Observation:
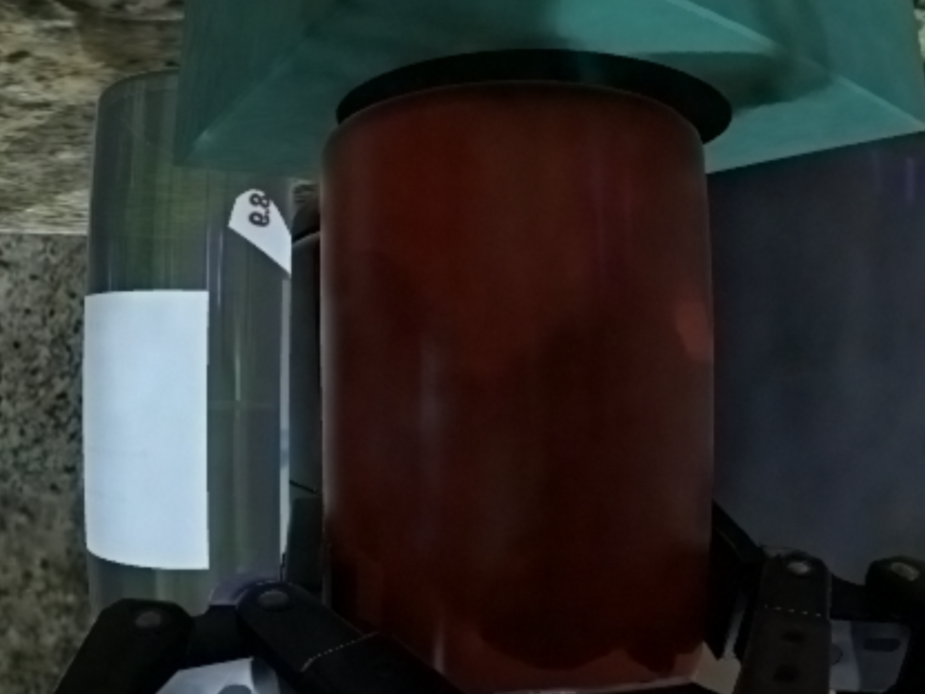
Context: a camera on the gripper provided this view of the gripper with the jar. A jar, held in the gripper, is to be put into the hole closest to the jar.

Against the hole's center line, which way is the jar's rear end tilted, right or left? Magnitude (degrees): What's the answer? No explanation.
2° right

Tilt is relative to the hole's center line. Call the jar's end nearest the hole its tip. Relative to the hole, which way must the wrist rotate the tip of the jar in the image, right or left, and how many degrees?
Right, 2 degrees

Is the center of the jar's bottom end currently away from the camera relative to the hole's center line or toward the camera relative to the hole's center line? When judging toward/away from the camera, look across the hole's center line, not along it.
Away

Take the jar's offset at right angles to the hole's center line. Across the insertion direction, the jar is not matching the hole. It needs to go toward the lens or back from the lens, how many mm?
Toward the lens, 4 mm.

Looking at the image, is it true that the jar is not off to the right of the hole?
Yes

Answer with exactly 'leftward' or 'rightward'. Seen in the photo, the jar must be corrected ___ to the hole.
rightward
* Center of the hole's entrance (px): (534, 123)
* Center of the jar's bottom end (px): (511, 137)
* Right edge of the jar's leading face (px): (689, 136)
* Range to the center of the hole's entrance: 15.1 cm
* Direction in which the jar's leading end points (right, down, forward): [-0.01, -1.00, -0.02]
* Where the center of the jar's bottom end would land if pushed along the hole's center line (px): (511, 130)
